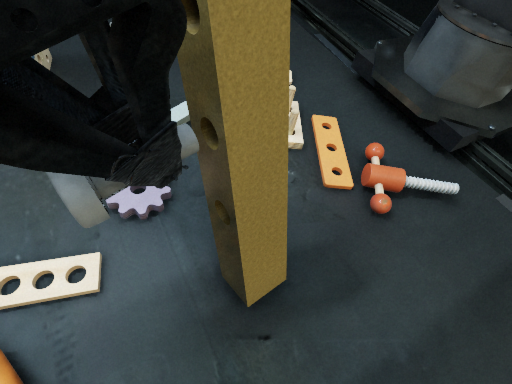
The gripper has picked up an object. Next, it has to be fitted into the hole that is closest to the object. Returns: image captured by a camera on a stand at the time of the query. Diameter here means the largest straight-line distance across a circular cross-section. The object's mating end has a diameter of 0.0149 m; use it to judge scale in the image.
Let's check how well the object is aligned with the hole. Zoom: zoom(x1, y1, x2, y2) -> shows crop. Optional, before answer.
zoom(40, 70, 250, 280)
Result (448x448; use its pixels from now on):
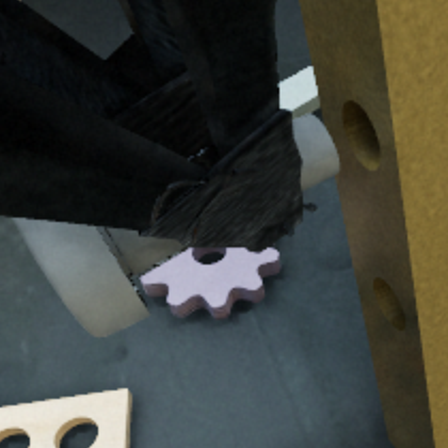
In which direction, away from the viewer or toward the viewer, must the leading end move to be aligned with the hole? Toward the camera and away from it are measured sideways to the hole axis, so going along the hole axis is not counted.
toward
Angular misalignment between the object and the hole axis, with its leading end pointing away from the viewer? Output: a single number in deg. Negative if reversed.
-2
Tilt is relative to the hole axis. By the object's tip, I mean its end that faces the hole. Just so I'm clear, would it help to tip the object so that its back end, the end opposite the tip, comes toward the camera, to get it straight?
Yes
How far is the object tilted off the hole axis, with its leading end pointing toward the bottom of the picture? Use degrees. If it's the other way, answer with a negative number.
-3
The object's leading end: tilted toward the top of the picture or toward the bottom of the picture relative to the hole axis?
up
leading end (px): (323,143)
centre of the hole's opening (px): (360,135)
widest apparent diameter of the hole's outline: 75 px
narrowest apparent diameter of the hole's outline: 29 px
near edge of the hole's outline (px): (375,130)
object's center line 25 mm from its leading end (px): (213,192)
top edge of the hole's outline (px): (347,100)
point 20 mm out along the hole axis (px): (276,167)
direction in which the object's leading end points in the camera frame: [0.79, -0.46, 0.40]
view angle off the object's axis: 72°
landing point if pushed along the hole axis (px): (355,132)
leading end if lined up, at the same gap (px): (328,148)
